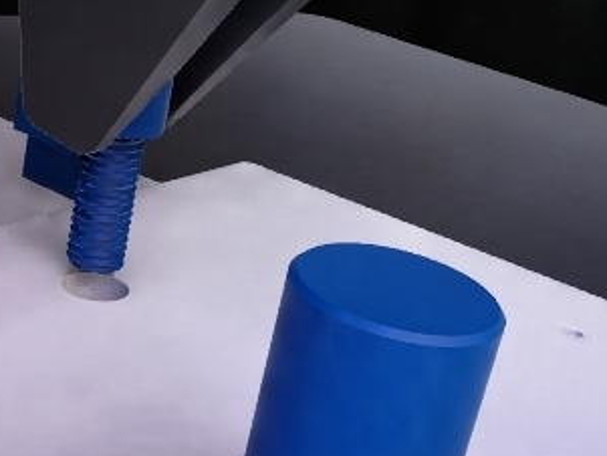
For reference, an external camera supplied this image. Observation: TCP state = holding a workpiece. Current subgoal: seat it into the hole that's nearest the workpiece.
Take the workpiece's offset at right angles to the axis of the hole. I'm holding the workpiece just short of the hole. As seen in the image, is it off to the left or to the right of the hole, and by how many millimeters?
To the left, 0.7 mm
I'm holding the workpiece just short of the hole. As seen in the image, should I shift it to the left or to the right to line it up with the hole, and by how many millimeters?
To the right, 0.7 mm
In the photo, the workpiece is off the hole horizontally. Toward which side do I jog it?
The right side
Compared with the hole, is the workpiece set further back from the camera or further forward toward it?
Further back
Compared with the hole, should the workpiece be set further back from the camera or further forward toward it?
Further forward
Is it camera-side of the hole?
No.
